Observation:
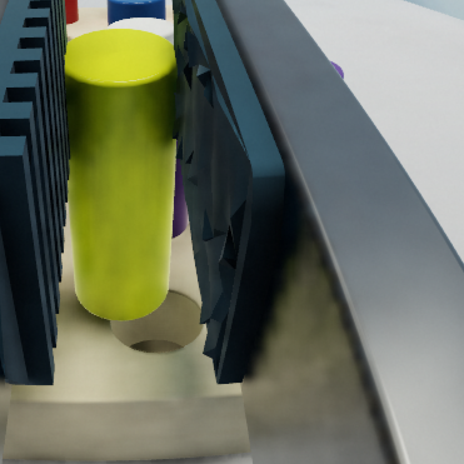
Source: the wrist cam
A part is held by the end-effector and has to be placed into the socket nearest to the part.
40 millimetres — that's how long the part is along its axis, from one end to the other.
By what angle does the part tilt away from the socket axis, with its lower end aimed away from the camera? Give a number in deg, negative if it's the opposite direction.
+7

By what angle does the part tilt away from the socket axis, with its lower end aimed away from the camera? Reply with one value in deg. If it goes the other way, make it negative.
+7
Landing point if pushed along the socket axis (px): (121, 297)
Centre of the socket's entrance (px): (157, 318)
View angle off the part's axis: 42 degrees
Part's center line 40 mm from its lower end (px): (117, 54)
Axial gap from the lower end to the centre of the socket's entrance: 2.3 mm

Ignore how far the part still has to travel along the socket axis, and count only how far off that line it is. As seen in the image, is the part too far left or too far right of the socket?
Too far left

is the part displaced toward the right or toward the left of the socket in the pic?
toward the left

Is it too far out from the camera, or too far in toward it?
Too far out from the camera, 4.9 mm.

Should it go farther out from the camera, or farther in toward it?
Farther in toward the camera, 4.9 mm.
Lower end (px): (121, 286)
